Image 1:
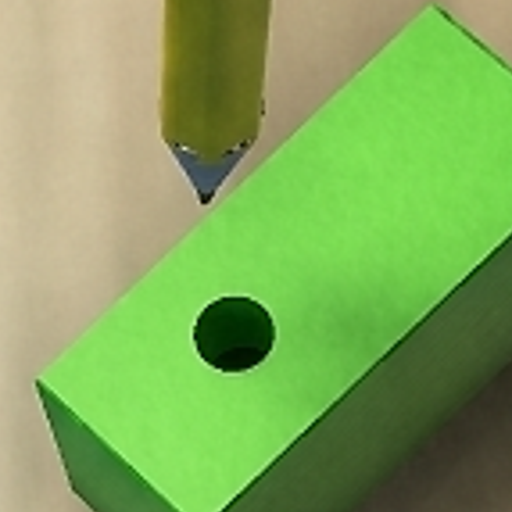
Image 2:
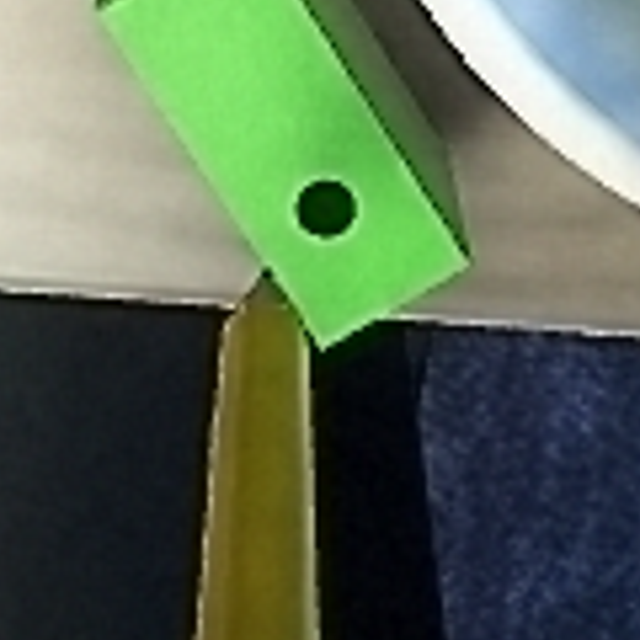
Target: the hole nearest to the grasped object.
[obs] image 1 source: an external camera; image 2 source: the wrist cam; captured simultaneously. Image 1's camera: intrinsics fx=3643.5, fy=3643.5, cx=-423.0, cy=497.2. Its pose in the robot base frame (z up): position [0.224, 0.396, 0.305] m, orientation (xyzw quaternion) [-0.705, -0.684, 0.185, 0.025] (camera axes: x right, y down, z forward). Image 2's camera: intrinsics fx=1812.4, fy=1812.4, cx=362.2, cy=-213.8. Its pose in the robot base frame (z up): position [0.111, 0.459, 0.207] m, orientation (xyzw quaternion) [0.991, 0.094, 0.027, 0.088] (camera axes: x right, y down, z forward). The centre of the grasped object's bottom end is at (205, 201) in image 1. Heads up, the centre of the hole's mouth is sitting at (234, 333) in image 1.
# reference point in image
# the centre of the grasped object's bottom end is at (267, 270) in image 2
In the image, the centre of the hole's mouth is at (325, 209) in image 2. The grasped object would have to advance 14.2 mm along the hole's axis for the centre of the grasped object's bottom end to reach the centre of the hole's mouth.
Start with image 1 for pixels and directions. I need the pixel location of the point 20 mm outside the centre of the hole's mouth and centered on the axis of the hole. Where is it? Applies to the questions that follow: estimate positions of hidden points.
(218, 244)
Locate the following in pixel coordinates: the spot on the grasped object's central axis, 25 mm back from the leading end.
(213, 64)
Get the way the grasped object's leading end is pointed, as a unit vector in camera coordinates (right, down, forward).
[0.14, 0.30, 0.94]
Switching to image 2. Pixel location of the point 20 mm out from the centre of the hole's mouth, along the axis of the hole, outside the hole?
(329, 297)
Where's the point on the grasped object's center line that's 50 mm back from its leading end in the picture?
(260, 533)
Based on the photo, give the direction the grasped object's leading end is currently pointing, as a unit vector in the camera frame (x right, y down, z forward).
[-0.04, -0.09, 0.99]
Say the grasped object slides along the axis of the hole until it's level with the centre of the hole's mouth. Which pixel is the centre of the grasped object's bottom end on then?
(269, 209)
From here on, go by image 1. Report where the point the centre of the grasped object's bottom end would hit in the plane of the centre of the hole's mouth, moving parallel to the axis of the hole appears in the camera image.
(217, 266)
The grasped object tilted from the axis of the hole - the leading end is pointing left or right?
left
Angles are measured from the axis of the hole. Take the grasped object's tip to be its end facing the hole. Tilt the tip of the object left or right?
Right
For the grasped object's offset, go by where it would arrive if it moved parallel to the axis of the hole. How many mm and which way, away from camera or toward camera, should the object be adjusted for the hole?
6 mm toward the camera.
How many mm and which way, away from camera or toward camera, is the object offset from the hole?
6 mm away from the camera.
